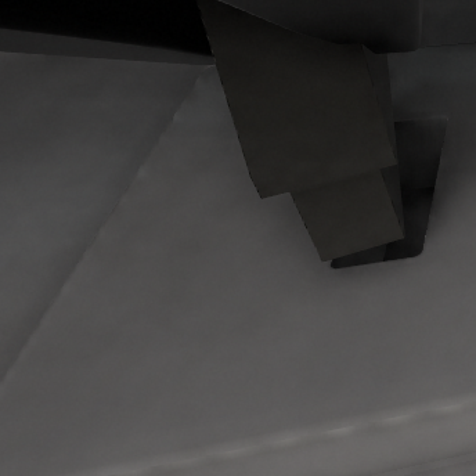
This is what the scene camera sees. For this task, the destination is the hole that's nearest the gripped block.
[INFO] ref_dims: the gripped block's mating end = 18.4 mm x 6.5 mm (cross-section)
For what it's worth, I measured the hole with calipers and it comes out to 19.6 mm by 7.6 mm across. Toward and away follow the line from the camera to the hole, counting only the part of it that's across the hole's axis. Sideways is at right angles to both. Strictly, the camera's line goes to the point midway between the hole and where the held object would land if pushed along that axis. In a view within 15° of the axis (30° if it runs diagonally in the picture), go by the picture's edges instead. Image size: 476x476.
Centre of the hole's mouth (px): (395, 183)
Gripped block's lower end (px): (361, 182)
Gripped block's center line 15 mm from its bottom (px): (313, 55)
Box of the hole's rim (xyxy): [328, 115, 448, 268]
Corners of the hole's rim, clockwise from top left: (374, 123), (448, 115), (421, 254), (328, 268)
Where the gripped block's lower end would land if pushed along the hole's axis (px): (367, 195)

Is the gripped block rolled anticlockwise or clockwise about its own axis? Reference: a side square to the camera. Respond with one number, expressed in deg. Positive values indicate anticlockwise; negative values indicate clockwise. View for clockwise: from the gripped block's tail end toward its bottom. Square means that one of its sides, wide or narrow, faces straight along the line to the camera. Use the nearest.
-10

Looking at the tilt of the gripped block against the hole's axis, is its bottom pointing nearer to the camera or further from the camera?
Nearer

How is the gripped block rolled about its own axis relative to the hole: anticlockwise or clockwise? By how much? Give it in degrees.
Anticlockwise, 13 degrees

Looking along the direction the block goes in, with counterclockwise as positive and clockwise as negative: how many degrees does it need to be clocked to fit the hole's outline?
-13°
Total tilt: 3 degrees
